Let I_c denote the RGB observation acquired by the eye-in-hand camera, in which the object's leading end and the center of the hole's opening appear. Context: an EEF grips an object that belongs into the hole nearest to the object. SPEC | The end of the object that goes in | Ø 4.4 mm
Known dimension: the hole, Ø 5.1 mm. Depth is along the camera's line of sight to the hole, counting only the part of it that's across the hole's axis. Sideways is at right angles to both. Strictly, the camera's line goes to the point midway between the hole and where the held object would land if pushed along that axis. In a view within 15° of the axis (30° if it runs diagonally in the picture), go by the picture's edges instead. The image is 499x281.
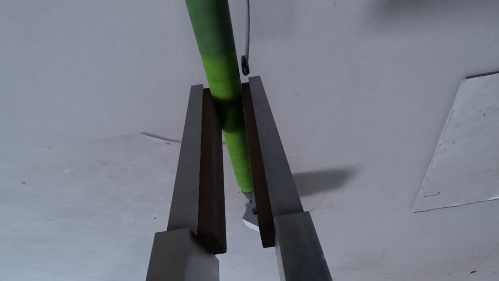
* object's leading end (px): [251, 203]
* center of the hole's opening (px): [255, 210]
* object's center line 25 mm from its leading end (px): [247, 183]
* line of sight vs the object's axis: 24°
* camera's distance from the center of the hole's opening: 16.9 cm
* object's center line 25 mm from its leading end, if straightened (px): [244, 188]
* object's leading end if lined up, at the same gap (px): [250, 199]
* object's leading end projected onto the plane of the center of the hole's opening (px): [256, 214]
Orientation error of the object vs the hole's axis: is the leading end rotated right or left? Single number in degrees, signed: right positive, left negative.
-5
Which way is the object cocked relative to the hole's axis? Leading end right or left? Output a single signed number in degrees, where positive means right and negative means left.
-5
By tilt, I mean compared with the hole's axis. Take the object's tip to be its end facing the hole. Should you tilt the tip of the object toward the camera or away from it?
away
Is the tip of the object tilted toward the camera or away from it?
toward
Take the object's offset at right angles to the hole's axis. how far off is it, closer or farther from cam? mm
closer, 2.5 mm
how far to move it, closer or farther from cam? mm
farther, 2.5 mm
